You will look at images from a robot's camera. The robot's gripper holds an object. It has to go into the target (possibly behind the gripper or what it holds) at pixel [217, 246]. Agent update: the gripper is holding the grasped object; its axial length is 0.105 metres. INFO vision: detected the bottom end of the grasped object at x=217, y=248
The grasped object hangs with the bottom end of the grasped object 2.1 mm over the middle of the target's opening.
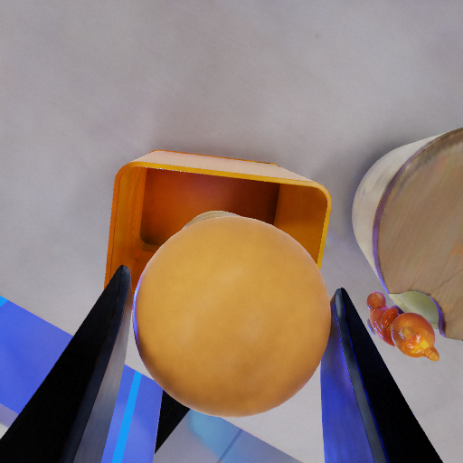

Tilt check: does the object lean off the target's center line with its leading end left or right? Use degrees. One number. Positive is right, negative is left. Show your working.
Leading end at x=217, y=248
50 mm back along its center line: x=224, y=279
If it were straight, that would be at x=223, y=287
The difference has a component of 0.5 px right
At about 3.4 px/mm, that's 0.5 / 3.4 = 0.1 mm
Its tail end leans asin(0.1 / 50) = 0° that way
So: 0
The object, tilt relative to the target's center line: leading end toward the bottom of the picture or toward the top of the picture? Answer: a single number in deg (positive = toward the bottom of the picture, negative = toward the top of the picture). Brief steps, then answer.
Leading end at x=217, y=248
50 mm back along its center line: x=224, y=279
If it were straight, that would be at x=223, y=287
The difference has a component of 8.2 px toward the top of the picture
At about 3.26 px/mm, that's 8.2 / 3.26 = 2.5 mm
Its tail end leans asin(2.5 / 50) = 3° that way, so its leading end points toward the bottom of the picture
So: 3
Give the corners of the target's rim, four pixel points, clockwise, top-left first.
x=118, y=163, x=329, y=188, x=307, y=322, x=107, y=303
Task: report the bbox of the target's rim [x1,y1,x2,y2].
[107, 163, 329, 322]
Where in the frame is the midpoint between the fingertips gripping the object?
x=232, y=291
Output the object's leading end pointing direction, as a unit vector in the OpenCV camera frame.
[-0.07, -0.15, 0.99]
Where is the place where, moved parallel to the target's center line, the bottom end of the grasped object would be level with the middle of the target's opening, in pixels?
x=216, y=247
